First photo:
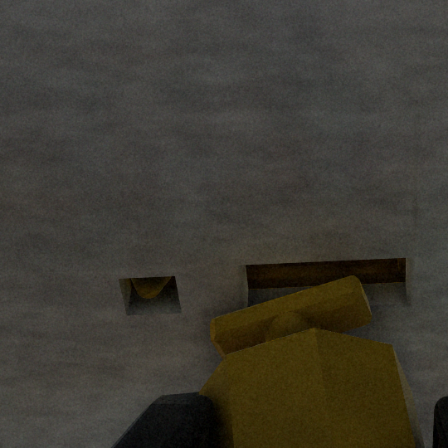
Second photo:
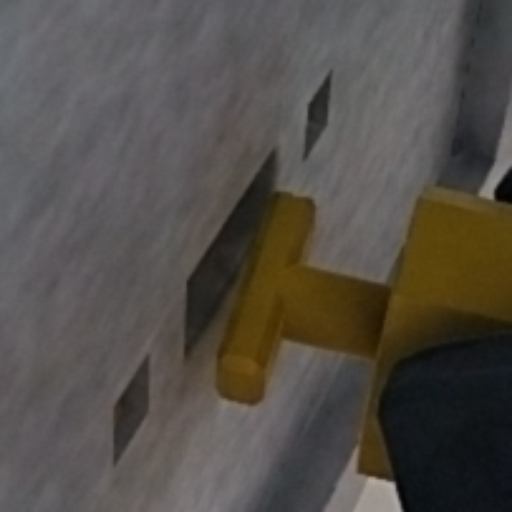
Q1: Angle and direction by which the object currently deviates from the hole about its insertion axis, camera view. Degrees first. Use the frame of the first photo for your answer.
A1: 14° counterclockwise
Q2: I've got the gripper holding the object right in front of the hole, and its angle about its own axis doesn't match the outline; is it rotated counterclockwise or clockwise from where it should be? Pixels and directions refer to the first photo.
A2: It's rotated 14° counterclockwise from where it should be.
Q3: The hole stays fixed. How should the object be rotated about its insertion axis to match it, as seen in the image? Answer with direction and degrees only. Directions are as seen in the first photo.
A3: clockwise 14 degrees
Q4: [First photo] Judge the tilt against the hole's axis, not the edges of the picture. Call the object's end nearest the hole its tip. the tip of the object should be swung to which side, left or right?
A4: right
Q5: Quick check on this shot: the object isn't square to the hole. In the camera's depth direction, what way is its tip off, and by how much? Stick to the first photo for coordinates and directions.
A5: Toward the camera, 2°
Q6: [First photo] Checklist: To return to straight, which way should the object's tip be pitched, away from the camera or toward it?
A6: The tip should be pitched 2° away from the camera.
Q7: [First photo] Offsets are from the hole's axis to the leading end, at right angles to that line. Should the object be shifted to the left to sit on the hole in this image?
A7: No
